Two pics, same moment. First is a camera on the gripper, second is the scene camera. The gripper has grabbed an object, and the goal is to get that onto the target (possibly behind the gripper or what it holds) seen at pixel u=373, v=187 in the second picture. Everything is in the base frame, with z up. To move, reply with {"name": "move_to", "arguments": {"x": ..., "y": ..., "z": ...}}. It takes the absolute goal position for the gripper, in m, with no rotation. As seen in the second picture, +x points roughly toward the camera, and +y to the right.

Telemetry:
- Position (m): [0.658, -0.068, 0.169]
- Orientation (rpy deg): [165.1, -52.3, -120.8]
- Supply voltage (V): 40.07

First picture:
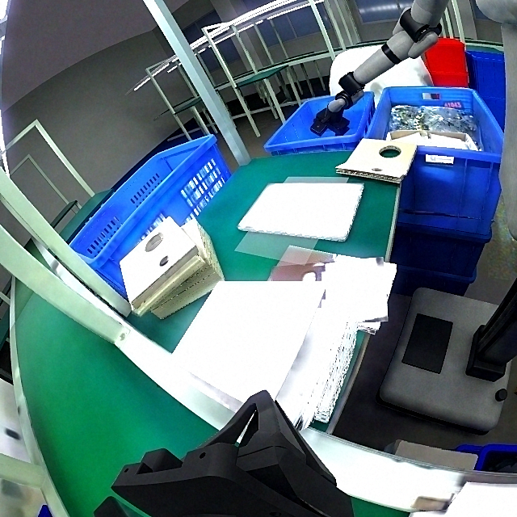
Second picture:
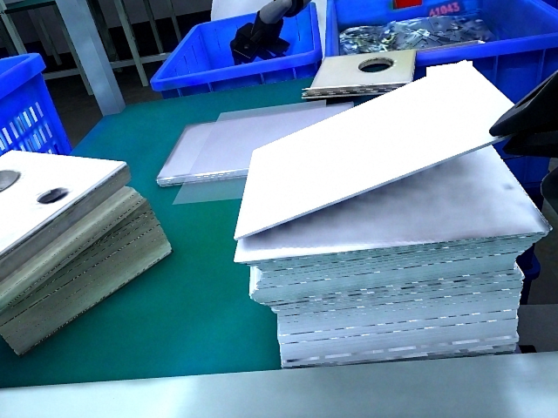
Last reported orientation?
[165.1, -52.3, -120.8]

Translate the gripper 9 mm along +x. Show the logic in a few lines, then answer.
Now at [0.658, -0.068, 0.169]
Move by [0.009, 0.000, 0.000]
x: 0.658 + 0.009 = 0.667
y: -0.068 + 0.000 = -0.068
z: 0.169 + 0.000 = 0.169
So: {"name": "move_to", "arguments": {"x": 0.667, "y": -0.068, "z": 0.169}}

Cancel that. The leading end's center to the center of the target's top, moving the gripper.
{"name": "move_to", "arguments": {"x": 0.671, "y": -0.064, "z": 0.145}}
